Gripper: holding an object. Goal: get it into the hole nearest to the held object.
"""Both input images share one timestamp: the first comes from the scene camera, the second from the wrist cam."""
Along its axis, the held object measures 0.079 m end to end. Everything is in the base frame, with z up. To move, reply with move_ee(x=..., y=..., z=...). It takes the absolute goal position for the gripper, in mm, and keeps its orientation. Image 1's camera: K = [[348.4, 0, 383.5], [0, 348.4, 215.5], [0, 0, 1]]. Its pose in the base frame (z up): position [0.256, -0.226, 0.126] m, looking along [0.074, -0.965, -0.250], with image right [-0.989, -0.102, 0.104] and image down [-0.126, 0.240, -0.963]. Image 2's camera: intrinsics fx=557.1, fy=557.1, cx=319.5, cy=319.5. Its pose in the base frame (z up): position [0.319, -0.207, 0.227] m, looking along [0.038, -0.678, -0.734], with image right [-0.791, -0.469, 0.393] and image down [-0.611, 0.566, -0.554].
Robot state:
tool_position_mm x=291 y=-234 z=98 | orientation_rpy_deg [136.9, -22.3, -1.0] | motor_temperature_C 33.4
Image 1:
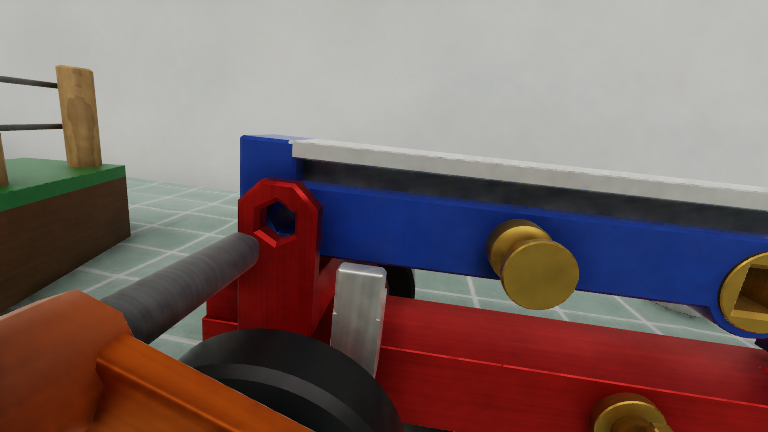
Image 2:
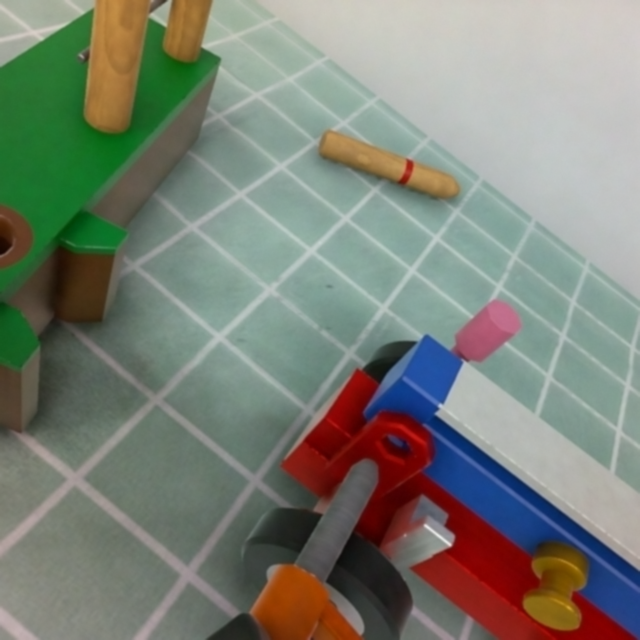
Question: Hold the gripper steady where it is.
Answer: move_ee(x=291, y=-234, z=98)
